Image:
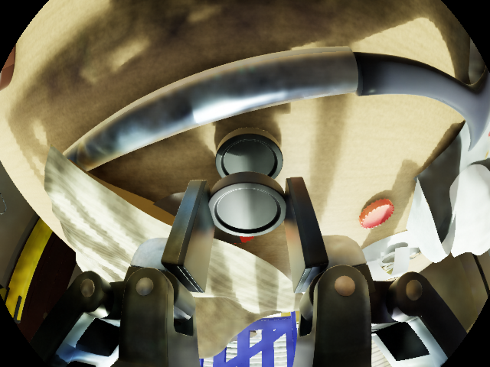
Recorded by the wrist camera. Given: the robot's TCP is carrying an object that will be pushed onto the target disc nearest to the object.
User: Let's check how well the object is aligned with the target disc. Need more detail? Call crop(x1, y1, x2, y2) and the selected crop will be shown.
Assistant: crop(160, 120, 310, 270)
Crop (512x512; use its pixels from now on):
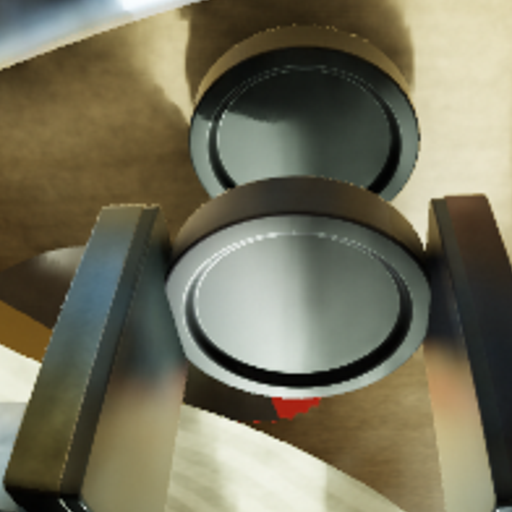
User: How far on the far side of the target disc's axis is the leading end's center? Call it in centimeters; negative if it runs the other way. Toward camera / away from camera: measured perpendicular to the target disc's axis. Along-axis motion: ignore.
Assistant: 0.7
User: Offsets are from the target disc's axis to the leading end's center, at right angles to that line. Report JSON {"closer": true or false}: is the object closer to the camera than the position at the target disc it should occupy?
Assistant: {"closer": false}
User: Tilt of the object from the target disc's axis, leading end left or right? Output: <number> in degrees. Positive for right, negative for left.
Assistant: 1
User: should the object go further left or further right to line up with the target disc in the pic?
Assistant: further right
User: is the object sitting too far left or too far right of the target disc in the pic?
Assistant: too far left
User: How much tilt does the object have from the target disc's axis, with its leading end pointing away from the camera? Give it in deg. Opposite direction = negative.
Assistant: 4
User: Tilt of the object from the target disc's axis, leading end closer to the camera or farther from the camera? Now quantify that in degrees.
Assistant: Farther, 4°
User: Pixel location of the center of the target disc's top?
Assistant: (304, 151)
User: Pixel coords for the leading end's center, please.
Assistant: (298, 280)
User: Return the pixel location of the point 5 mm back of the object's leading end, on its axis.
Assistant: (297, 310)
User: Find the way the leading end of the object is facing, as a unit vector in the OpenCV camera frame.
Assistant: [0.02, -0.62, 0.78]
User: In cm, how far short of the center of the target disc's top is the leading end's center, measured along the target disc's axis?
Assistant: 1.8 cm
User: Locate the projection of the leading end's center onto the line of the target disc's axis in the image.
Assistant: (306, 241)
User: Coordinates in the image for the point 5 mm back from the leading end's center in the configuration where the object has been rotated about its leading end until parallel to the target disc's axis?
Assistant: (298, 312)
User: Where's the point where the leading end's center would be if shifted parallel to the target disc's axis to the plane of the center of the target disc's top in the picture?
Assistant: (297, 189)
